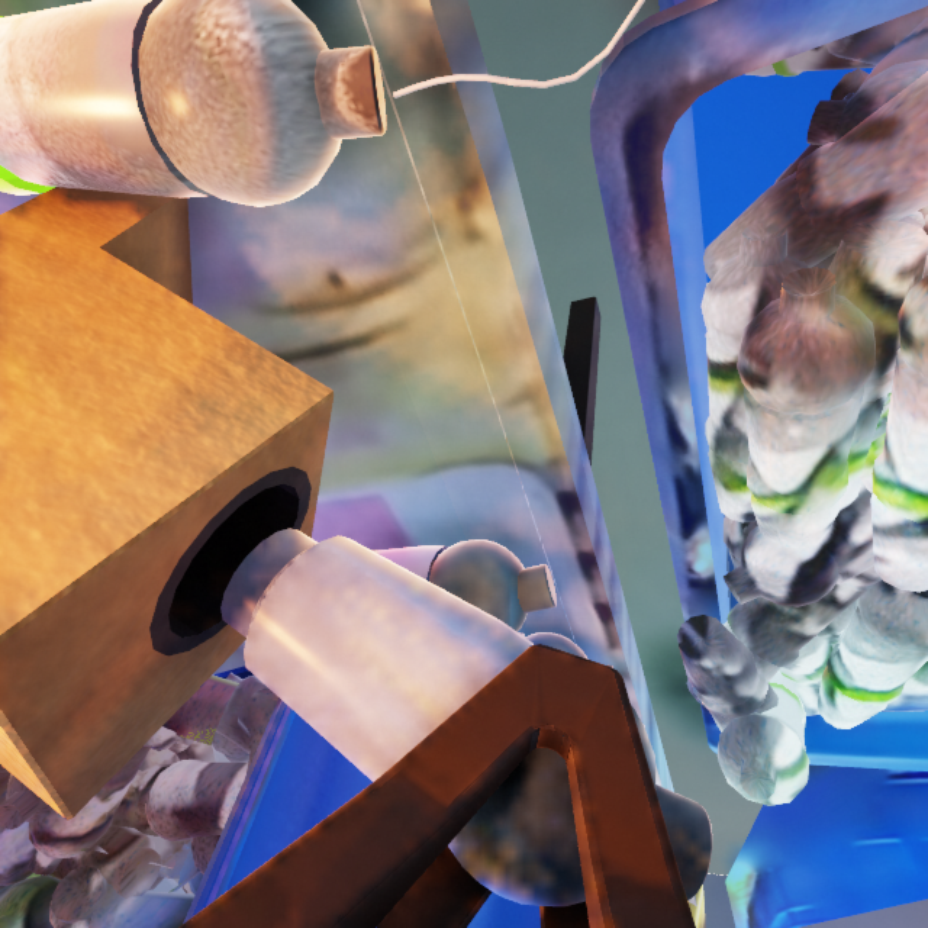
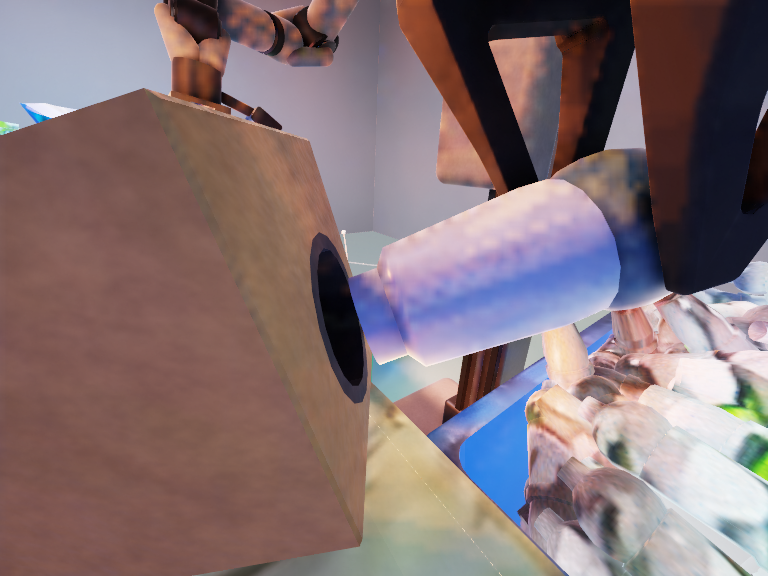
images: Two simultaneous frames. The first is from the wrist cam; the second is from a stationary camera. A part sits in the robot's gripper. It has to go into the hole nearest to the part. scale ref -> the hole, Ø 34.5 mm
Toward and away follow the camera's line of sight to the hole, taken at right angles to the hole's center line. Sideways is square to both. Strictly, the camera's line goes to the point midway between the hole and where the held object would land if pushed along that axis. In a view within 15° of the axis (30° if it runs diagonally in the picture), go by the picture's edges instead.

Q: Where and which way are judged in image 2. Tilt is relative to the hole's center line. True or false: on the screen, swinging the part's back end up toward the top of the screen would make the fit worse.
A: True
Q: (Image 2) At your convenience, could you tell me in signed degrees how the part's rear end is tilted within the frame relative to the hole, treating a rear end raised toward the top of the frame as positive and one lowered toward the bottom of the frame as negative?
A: +6°
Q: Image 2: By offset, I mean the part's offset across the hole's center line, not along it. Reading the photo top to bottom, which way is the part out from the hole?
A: Toward the bottom
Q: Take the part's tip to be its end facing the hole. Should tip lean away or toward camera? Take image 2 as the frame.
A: away
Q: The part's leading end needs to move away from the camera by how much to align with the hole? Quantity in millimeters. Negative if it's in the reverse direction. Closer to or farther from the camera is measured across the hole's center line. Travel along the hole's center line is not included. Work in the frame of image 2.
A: 1.9
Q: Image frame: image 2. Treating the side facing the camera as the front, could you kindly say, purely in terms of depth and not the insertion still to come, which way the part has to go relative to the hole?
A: Toward the back
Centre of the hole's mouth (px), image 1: [240, 559]
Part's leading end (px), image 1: [265, 577]
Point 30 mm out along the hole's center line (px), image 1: [366, 647]
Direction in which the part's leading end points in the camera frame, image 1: [-0.84, -0.46, 0.30]
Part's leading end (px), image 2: [364, 320]
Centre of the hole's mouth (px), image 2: [343, 315]
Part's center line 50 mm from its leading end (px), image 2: [559, 249]
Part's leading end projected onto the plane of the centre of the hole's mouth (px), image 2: [344, 325]
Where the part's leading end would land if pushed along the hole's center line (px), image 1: [245, 563]
